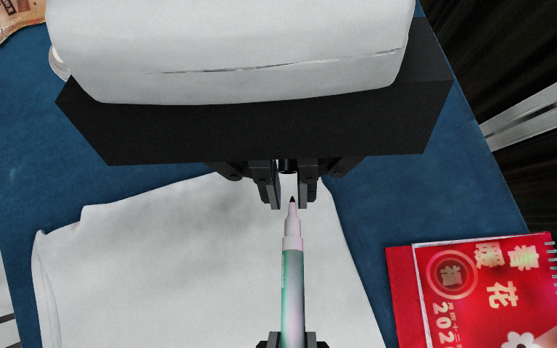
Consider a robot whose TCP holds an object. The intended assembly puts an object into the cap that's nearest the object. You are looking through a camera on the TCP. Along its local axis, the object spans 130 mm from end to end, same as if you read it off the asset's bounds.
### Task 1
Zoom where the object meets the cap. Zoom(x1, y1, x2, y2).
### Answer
zoom(250, 150, 350, 250)
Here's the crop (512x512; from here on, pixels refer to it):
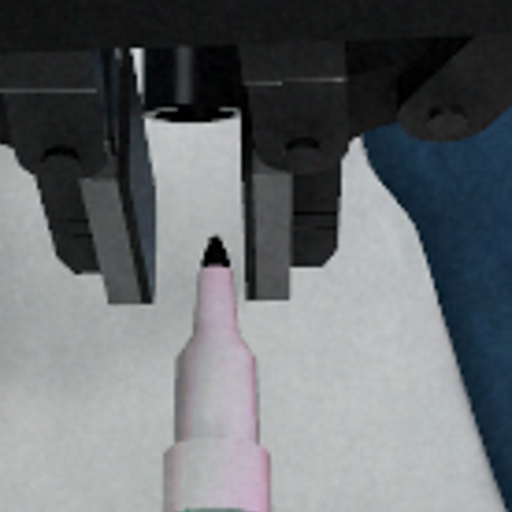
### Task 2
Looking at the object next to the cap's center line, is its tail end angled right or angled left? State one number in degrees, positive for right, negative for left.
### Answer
-1
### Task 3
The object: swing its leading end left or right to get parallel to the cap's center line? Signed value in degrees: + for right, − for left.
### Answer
-1
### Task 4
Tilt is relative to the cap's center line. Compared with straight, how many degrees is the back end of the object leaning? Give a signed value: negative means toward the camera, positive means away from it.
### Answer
-23°
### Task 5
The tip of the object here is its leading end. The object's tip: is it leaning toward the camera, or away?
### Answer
away
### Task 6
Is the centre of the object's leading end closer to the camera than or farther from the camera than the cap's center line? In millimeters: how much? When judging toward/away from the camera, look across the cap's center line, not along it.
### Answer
Can't tell exactly from this view: probably between 5 mm closer and 9 mm farther. A closer look or another angle would help.
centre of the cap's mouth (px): [194, 115]
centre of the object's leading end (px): [215, 238]
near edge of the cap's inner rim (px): [194, 108]
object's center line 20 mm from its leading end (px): [216, 362]
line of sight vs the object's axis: 61 degrees
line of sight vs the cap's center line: 80 degrees
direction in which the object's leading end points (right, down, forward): [0.02, -0.84, 0.54]
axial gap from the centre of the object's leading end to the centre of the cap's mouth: 19 mm
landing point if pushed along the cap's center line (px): [212, 111]
